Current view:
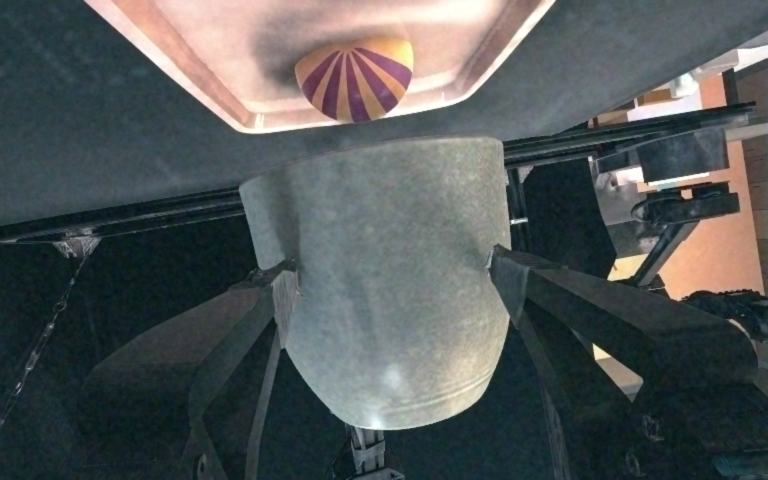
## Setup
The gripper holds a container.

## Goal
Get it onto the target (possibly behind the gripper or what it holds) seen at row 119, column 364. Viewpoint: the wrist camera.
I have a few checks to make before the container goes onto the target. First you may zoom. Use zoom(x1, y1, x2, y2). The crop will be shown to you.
zoom(160, 0, 580, 420)
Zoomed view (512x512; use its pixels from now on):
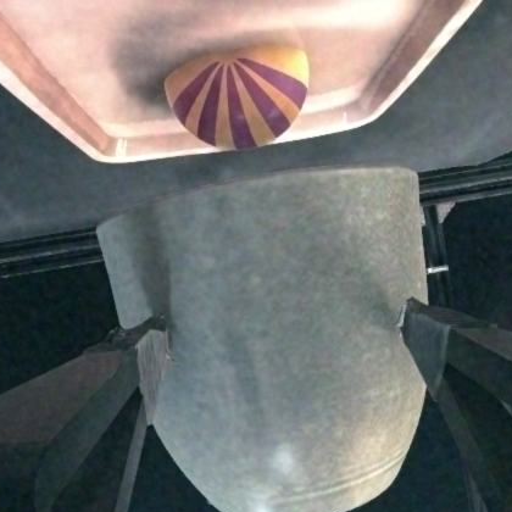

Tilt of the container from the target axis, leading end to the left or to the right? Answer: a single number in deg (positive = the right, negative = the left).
0

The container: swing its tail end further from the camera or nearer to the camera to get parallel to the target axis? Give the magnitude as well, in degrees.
0 degrees
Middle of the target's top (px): [249, 145]
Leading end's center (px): [259, 205]
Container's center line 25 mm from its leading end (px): [269, 267]
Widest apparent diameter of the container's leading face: 323 px
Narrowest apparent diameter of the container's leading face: 51 px
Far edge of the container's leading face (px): [262, 223]
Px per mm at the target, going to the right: 2.5
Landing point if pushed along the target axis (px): [249, 146]
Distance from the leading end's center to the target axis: 2 mm
